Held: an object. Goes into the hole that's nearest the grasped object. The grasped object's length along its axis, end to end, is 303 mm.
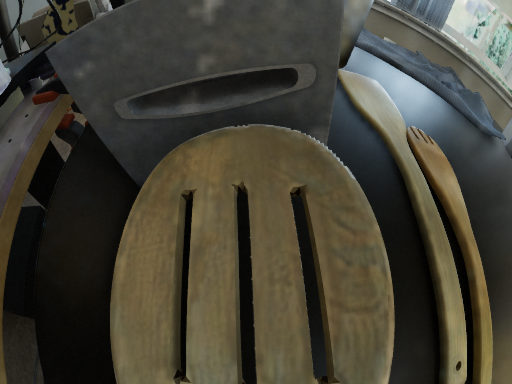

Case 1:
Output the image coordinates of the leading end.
(240, 127)
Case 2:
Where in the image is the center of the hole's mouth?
(206, 95)
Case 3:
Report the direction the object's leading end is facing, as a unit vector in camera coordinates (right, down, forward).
[-0.02, -0.82, 0.57]
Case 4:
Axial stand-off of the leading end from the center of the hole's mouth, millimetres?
8.4 mm
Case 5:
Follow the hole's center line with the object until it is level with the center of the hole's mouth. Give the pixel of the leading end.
(240, 112)
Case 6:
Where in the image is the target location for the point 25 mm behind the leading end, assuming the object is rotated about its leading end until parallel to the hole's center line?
(239, 194)
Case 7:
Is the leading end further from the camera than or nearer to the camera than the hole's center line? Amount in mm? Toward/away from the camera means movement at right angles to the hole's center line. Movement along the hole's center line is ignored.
5.6 mm further
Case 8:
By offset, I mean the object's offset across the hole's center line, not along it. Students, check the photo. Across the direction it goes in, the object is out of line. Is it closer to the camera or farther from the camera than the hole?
Farther
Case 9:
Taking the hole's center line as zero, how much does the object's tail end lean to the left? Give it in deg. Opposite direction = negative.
1
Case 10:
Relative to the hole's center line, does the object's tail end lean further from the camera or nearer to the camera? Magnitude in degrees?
1° nearer
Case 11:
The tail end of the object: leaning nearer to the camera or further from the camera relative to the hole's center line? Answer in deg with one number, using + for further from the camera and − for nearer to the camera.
-1
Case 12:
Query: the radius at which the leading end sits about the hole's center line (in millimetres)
13.1
